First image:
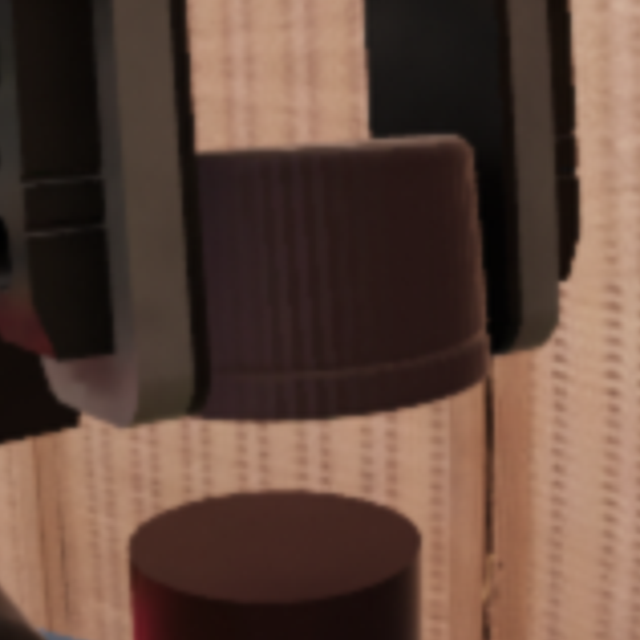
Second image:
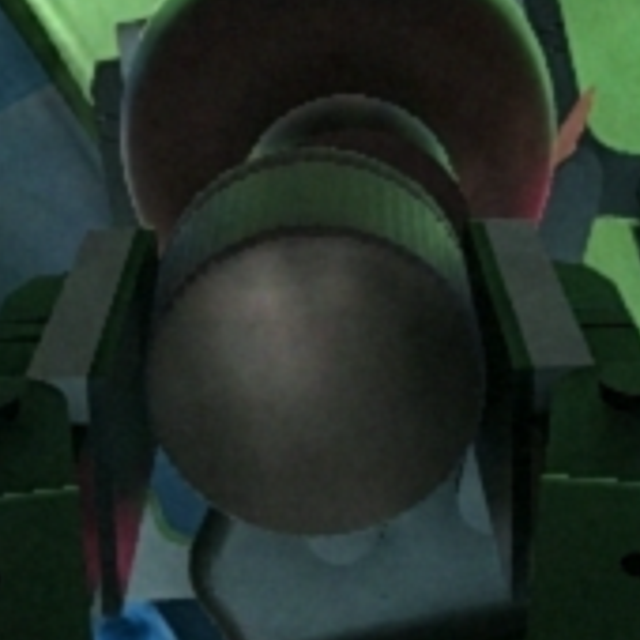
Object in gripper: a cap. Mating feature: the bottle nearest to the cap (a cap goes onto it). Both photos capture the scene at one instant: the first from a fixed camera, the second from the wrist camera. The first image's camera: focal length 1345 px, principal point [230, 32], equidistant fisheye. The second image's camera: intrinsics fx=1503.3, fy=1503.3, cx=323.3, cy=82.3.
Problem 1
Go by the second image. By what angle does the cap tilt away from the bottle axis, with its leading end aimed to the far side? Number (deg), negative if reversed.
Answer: -6
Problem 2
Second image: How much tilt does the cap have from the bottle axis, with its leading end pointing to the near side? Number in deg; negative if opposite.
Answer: 6
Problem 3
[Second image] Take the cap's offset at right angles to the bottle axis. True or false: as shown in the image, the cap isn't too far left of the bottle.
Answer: False
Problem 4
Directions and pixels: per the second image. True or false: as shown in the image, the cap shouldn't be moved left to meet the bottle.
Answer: True
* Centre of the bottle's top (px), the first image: [274, 539]
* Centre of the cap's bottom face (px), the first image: [316, 388]
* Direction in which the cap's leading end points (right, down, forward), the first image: [0.07, 1.00, -0.07]
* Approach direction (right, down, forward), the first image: [0.03, 1.00, 0.03]
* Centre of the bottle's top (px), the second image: [355, 246]
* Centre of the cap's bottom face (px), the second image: [313, 290]
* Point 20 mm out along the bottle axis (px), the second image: [363, 303]
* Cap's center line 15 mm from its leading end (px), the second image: [314, 354]
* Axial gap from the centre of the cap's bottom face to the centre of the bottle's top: 14.2 mm
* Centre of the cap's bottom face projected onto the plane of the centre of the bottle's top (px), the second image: [310, 251]
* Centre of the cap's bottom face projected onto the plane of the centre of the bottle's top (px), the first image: [317, 526]
